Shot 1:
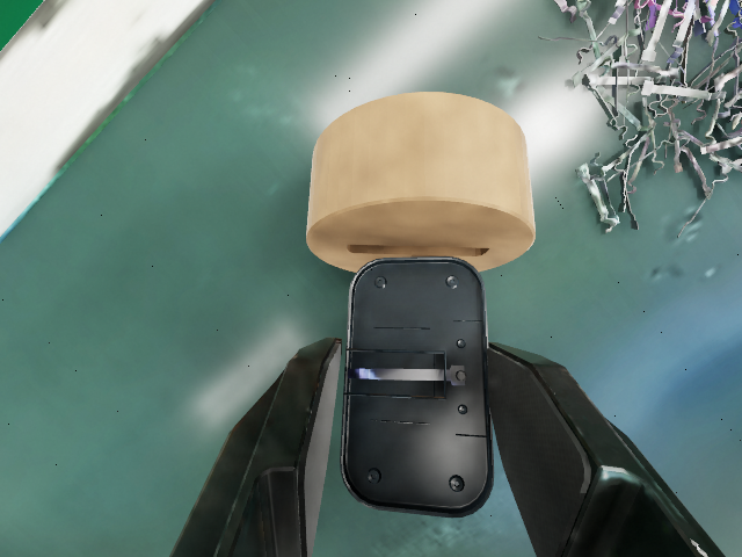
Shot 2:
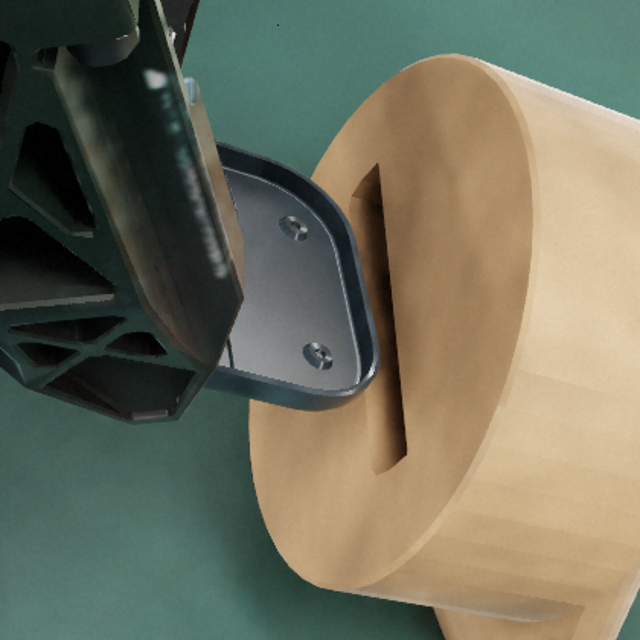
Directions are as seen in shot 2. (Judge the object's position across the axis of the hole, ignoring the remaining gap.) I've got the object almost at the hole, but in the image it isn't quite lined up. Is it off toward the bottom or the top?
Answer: top
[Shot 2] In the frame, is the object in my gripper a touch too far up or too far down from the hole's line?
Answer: up
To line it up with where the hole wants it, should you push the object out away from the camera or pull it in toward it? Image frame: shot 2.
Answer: Push out
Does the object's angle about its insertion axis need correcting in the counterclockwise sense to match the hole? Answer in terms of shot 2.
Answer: No.
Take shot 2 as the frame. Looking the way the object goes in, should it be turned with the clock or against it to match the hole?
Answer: With it
